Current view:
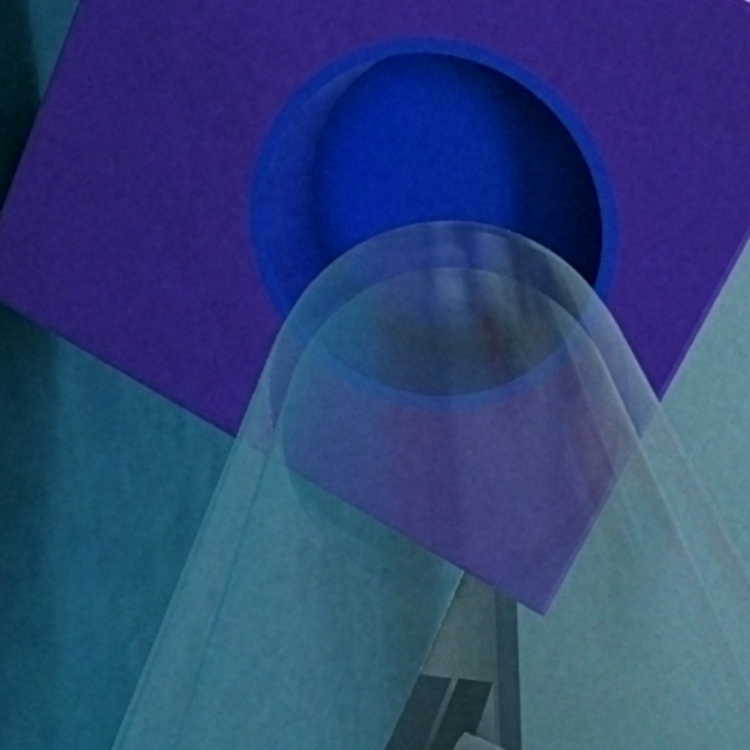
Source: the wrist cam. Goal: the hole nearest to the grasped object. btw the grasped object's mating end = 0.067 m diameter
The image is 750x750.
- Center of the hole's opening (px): (426, 227)
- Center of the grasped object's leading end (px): (448, 396)
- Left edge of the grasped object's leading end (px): (268, 395)
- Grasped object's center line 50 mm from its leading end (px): (456, 525)
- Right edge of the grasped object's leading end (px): (628, 396)
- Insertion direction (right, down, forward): [0.25, -0.14, 0.96]
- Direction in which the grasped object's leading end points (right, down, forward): [-0.01, -0.11, 0.99]
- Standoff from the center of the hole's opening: 15.2 mm
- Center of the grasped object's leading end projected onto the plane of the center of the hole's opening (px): (467, 366)
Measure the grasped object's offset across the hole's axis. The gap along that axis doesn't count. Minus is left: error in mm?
8.3 mm
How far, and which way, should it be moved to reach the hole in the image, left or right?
8.3 mm left
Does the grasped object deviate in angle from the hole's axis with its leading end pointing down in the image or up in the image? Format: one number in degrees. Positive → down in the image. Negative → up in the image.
1.9
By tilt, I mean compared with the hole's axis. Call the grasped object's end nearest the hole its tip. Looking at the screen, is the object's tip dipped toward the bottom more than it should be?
Yes
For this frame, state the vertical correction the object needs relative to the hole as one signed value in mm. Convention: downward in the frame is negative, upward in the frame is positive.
+27.5 mm
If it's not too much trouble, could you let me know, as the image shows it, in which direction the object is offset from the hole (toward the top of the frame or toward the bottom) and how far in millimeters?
Toward the bottom of the frame, 27.5 mm
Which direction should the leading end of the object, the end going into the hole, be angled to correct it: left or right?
right
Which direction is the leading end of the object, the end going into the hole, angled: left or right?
left
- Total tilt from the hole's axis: 15.3°
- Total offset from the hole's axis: 28.7 mm
